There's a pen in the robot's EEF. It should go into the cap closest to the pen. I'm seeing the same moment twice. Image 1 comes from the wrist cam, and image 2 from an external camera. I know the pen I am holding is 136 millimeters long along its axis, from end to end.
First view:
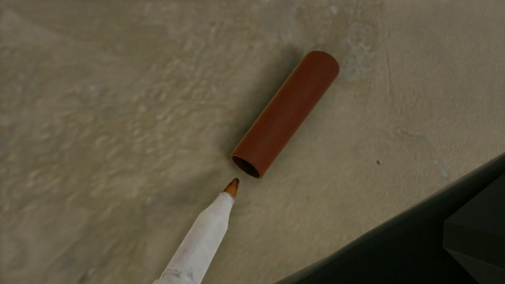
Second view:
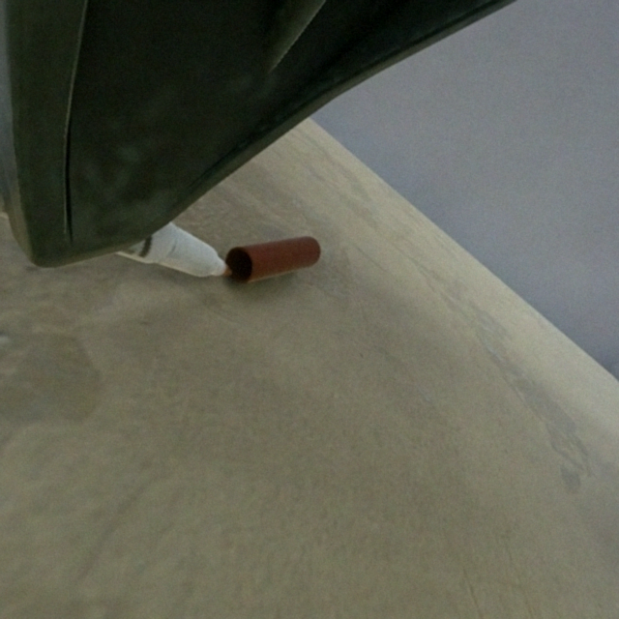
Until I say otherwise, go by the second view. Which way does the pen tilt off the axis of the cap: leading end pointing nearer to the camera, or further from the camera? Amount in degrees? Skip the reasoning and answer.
20° further
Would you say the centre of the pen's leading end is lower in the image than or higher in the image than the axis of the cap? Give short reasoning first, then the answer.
Leading end at (229, 272), cap at (239, 265)
Gap along the axis ≈ 3.7 mm
Pushed straight in, it lands at (237, 270)
Its miss has a component of 5.1 px toward the bottom of the picture
Scale that way ≈ 3.48 px/mm
Offset = 5.1 / 3.48 = 1.5 mm
So: Lower
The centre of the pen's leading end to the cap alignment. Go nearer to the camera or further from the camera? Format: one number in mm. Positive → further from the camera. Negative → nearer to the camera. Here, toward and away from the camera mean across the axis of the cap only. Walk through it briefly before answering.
The second view: leading end at (229, 272), cap at (239, 265)
The first view: leading end at (237, 178), cap at (246, 166)
Let g be the gap along the axis, d the offset away from the second view's camera, and s the offset downward in the second view
s ≈ 1.5 mm
In the second view it looks 3.1 mm out along the axis: 0.63 g + 0.77 d - 0.01 s = 3.1
In the first view it looks 4.1 mm out along the axis: 0.96 g + 0.17 d + 0.23 s = 4.1
Solving: g = 3.7 mm, d = 1.0 mm
So: -1.0
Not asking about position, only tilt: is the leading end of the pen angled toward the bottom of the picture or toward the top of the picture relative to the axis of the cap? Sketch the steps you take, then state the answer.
Leading end at (229, 272)
30 mm back along its center line: (170, 246)
If it were straight, that would be at (139, 292)
The difference has a component of 38.6 px toward the top of the picture
At about 4.79 px/mm, that's 38.6 / 4.79 = 8.1 mm
Its back end leans asin(8.1 / 30) = 16° that way, so its leading end points toward the bottom of the picture
So: Down
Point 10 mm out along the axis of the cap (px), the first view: (224, 195)
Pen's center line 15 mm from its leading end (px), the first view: (214, 219)
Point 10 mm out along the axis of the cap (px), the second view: (215, 270)
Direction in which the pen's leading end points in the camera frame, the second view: [0.21, 0.09, 0.97]
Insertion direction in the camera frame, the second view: [0.47, -0.23, 0.85]
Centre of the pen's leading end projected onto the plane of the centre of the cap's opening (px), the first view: (245, 168)
